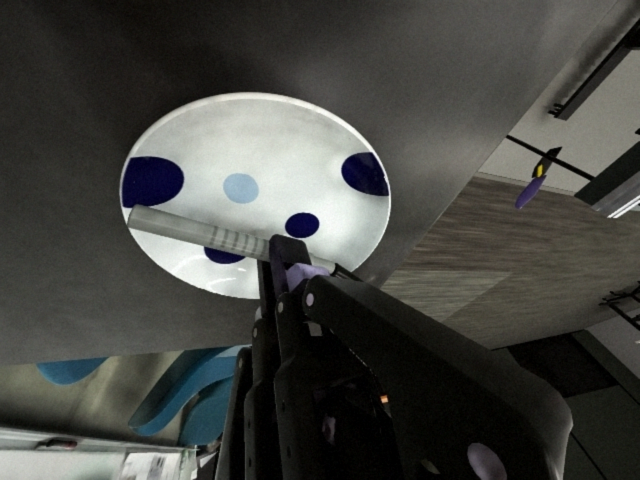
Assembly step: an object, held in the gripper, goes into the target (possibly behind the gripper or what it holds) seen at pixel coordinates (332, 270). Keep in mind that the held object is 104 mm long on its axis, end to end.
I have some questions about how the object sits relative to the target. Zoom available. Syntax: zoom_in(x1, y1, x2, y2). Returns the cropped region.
zoom_in(270, 200, 370, 300)
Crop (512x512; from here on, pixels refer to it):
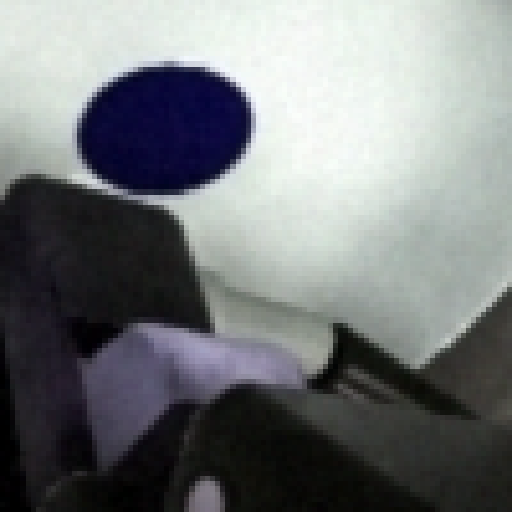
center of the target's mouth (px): [320, 359]
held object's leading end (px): [312, 344]
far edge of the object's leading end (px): [294, 333]
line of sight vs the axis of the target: 54°
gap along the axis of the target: 6.7 mm
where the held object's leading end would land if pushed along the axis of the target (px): [346, 367]
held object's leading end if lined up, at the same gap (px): [287, 337]
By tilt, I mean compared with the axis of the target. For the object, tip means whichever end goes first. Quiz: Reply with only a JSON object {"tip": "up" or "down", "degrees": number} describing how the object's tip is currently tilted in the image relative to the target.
{"tip": "up", "degrees": 15}
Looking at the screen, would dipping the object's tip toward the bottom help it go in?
Yes
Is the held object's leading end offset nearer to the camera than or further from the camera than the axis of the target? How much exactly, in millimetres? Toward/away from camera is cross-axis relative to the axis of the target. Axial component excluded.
nearer, 5.8 mm
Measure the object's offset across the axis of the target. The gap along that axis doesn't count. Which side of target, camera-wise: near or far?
Near.
